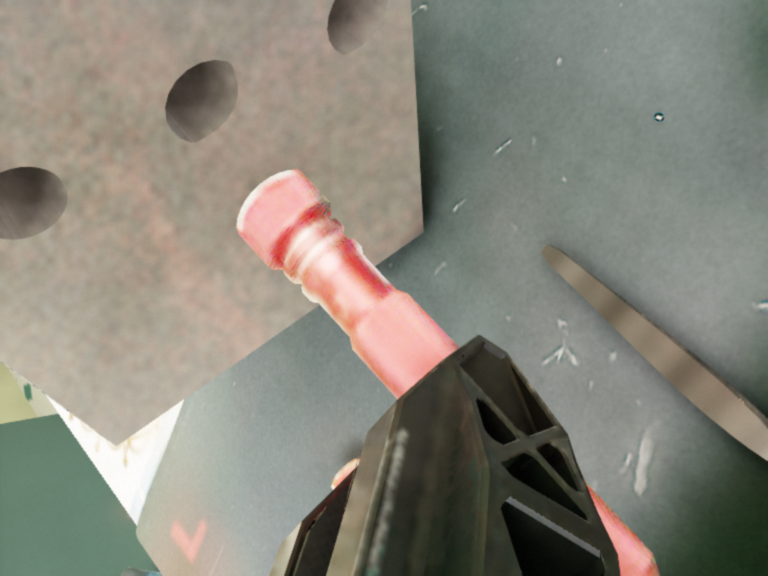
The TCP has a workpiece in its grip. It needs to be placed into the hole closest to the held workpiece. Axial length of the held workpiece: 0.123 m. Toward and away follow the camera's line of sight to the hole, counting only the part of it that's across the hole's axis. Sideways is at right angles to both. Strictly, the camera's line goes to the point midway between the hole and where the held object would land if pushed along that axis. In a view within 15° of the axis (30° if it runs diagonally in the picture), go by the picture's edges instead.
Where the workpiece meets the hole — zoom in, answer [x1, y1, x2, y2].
[90, 0, 530, 440]
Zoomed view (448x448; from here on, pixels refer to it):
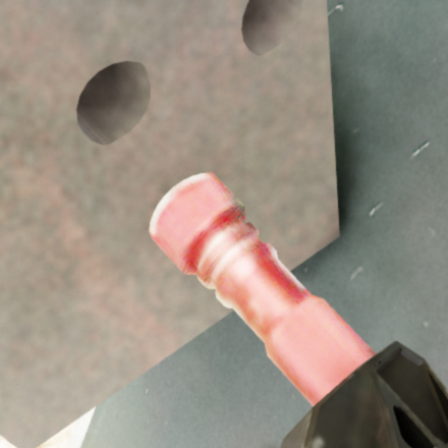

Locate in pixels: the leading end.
(179, 203)

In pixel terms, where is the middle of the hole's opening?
(115, 103)

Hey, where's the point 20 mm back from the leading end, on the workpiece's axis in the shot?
(253, 285)

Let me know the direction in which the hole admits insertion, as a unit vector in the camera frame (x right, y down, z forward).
[-0.61, -0.65, 0.45]

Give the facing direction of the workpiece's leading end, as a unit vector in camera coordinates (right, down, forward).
[-0.66, -0.70, 0.27]

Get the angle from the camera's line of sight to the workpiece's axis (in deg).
62°

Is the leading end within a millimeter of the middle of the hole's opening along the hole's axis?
No

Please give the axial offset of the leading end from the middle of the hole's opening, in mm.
23.4 mm

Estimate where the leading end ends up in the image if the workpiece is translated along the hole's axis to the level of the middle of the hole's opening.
(112, 130)

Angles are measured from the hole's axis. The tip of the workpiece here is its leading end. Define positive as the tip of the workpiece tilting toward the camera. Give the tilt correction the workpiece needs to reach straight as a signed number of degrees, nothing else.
-11

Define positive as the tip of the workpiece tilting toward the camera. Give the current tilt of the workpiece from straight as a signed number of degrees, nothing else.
11

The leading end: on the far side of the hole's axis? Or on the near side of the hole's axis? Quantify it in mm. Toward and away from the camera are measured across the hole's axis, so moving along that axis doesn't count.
Far side, 4.2 mm

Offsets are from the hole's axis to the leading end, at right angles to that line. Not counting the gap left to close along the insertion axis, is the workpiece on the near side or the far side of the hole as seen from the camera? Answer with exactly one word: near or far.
far
